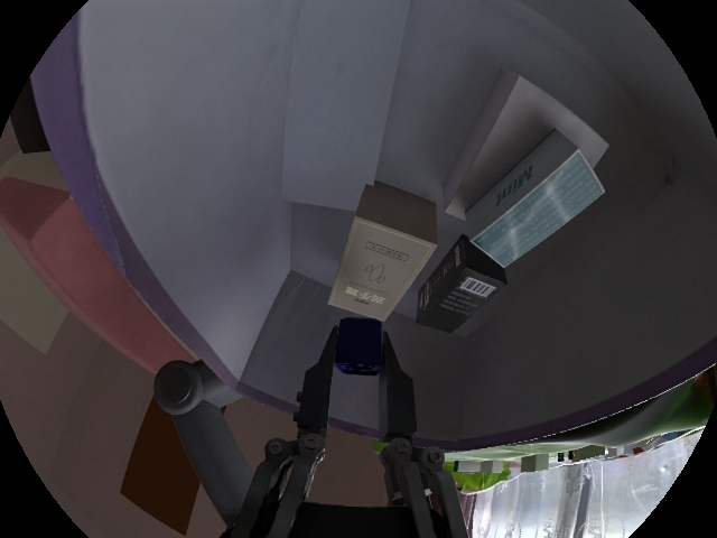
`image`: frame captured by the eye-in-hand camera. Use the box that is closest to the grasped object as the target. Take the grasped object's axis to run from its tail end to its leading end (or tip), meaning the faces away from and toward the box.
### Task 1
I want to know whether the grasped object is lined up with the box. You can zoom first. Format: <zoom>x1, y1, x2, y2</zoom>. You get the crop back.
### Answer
<zoom>240, 120, 540, 420</zoom>
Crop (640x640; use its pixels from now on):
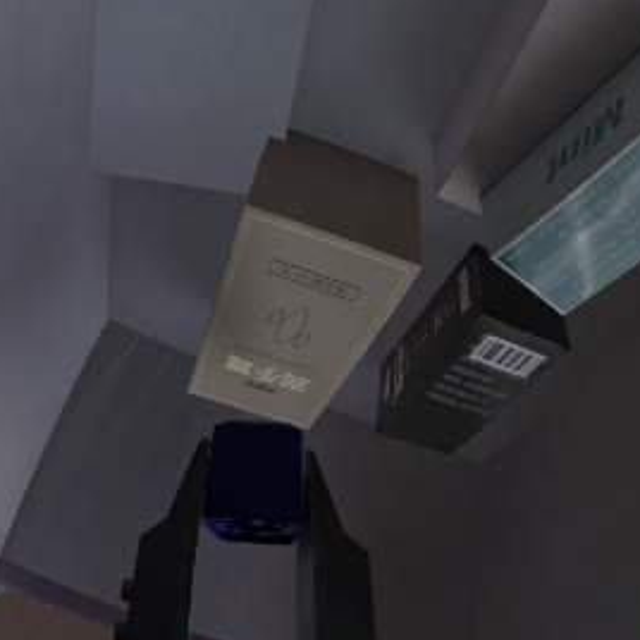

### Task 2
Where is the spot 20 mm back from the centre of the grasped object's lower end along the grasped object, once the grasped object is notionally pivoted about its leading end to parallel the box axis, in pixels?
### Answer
(245, 511)

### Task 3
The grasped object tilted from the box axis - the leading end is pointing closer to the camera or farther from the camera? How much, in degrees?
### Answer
Closer, 11 deg

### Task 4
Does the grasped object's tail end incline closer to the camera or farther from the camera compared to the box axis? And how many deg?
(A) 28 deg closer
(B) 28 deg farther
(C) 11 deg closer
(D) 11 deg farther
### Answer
D

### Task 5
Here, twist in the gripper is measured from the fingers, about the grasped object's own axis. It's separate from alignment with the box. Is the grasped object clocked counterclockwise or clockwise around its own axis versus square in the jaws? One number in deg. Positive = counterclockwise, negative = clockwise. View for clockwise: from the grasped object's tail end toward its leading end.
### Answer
7

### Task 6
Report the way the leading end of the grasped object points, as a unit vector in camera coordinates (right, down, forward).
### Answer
[0.07, -0.87, 0.49]

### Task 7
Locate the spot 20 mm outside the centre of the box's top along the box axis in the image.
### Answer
(272, 394)

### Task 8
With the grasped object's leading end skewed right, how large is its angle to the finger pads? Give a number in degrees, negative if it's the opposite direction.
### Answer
0

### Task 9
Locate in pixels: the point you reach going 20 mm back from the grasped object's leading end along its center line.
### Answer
(254, 516)

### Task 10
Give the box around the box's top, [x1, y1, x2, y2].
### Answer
[185, 205, 424, 431]

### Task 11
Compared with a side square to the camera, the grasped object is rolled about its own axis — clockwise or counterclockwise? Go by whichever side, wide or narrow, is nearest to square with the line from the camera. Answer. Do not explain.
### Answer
Counterclockwise

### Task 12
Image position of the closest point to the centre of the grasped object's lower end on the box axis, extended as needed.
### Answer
(260, 445)

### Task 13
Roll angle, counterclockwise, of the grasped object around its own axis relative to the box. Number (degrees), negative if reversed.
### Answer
15

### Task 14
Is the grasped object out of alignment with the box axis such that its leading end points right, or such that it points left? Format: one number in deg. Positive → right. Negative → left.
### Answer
-8

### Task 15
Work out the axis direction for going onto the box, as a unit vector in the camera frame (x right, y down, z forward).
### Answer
[0.20, -0.73, 0.65]

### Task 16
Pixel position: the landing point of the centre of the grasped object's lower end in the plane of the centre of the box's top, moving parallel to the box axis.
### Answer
(283, 342)

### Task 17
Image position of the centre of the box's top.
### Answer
(283, 342)

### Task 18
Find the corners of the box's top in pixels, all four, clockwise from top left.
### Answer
(245, 205), (424, 269), (307, 431), (185, 392)

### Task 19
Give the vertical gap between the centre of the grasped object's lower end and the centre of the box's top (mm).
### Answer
37.6 mm

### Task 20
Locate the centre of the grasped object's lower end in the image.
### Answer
(260, 446)
